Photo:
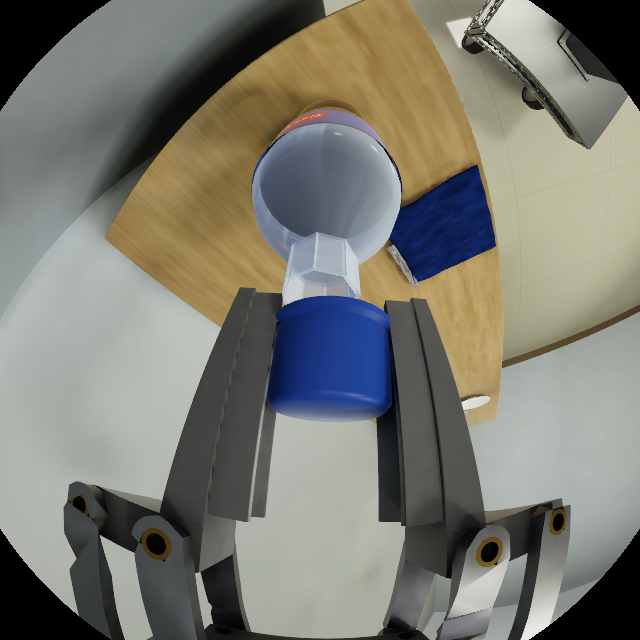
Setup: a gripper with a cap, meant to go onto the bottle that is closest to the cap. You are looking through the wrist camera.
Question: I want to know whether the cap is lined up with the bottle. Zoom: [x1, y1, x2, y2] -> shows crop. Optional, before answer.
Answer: [200, 190, 490, 480]
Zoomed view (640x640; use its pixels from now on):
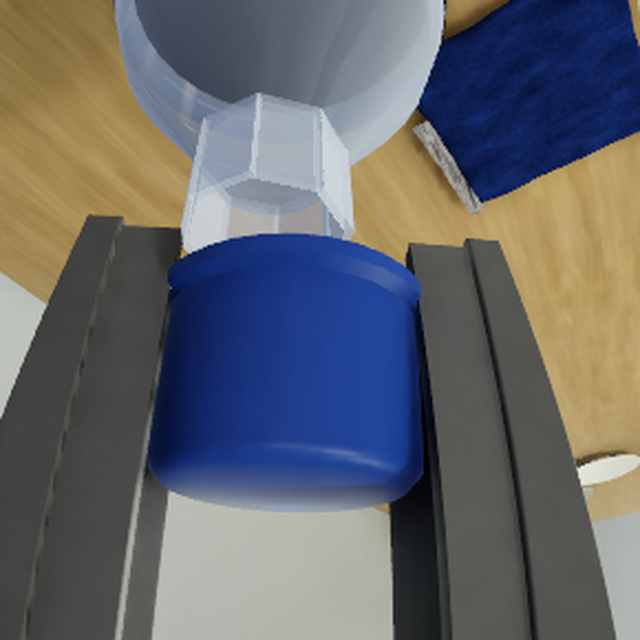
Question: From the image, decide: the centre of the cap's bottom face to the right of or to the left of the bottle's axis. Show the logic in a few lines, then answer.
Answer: Leading end at (291, 312), bottle at (263, 236)
Gap along the axis ≈ 18.9 mm
Pushed straight on, it lands at (293, 206)
Its miss has a component of 28.6 px right
Scale that way ≈ 6.6 px/mm
Offset = 28.6 / 6.6 = 4.3 mm
=> right
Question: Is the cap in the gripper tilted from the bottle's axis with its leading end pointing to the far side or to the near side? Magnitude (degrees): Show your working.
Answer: If it were straight, the cap would be seen about 55° from end-on
It's seen about 62° from end-on
Its back end leans 62 - 55 = 7° to the far side, so its leading end points to the near side
=> near side, 7°
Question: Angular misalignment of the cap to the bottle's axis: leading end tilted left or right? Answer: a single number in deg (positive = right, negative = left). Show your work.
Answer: Leading end at (291, 312)
20 mm back along its center line: (284, 468)
If it were straight, that would be at (286, 462)
The difference has a component of 0.5 px left
At about 9.02 px/mm, that's 0.5 / 9.02 = 0.1 mm
Its back end leans asin(0.1 / 20) = 0° that way
=> 0
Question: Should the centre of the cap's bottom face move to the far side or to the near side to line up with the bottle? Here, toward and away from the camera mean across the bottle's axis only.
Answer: far side
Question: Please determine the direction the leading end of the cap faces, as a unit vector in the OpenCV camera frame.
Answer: [0.05, -0.86, 0.51]
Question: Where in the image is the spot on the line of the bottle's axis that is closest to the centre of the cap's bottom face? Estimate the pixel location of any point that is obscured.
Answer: (256, 339)
